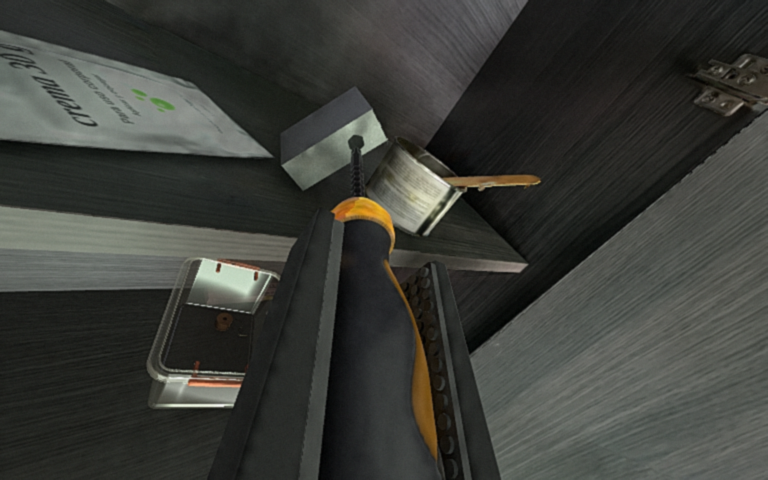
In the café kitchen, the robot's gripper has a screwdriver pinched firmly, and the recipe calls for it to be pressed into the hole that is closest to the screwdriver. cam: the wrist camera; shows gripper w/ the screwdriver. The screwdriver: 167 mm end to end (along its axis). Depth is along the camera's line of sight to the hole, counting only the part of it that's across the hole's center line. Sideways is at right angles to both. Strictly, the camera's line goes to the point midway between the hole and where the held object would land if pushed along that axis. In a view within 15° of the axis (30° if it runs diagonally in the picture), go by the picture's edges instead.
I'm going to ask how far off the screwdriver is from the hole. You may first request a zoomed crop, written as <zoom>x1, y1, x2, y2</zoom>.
<zoom>320, 100, 420, 200</zoom>
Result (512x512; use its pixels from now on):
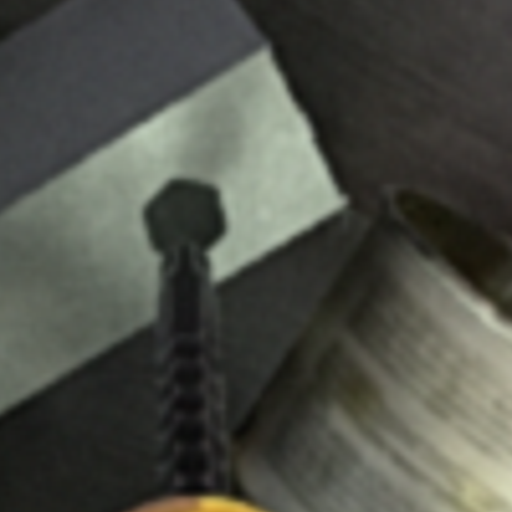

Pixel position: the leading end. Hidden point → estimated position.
(185, 243)

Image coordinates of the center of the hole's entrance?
(185, 220)

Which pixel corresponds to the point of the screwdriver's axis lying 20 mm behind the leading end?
(188, 330)

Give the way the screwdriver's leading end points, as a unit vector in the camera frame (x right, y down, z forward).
[-0.08, -0.66, 0.74]

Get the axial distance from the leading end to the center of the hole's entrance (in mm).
4

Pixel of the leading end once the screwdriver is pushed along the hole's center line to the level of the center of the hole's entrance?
(177, 227)

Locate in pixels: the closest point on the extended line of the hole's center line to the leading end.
(193, 236)

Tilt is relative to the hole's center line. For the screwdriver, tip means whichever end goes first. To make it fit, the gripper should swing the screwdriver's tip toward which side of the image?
Left

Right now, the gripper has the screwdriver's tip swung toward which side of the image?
Right

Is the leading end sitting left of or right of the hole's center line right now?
left

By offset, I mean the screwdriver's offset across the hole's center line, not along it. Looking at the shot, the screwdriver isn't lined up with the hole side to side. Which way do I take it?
Right
